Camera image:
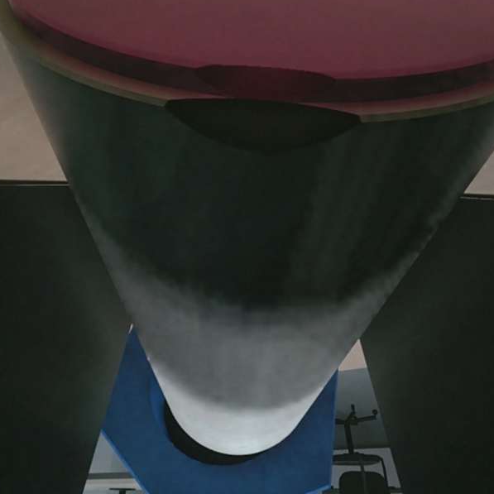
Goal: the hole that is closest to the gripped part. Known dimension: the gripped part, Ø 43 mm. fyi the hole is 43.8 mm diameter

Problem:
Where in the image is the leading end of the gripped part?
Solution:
(238, 370)
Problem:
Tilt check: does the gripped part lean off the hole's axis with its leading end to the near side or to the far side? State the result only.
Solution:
near side
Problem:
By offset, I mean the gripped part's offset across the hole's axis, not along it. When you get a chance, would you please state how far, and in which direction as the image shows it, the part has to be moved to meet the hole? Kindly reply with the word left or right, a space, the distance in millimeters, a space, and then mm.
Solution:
left 4.1 mm
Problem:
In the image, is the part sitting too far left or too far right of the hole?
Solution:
Right
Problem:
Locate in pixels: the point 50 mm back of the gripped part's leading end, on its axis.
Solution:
(246, 282)
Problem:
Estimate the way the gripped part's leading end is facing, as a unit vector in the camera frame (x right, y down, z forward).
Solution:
[-0.03, 0.64, 0.77]
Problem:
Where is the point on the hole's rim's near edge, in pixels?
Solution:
(220, 465)
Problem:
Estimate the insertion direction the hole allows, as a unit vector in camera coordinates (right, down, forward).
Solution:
[-0.03, 0.62, 0.79]
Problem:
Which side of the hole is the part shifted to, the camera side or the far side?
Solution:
The far side, 1.5 mm.
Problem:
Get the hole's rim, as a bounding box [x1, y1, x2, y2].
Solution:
[150, 310, 296, 465]
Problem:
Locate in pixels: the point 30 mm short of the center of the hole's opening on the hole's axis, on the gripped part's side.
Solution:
(223, 341)
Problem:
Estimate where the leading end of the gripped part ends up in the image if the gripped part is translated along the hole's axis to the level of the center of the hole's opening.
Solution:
(237, 373)
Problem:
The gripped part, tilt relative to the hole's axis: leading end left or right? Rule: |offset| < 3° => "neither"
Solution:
neither
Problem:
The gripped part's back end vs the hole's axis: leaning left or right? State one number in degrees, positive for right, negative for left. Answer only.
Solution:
0
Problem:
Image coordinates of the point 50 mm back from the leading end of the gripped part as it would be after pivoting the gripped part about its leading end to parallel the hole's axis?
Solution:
(244, 289)
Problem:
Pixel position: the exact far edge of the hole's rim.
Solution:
(227, 310)
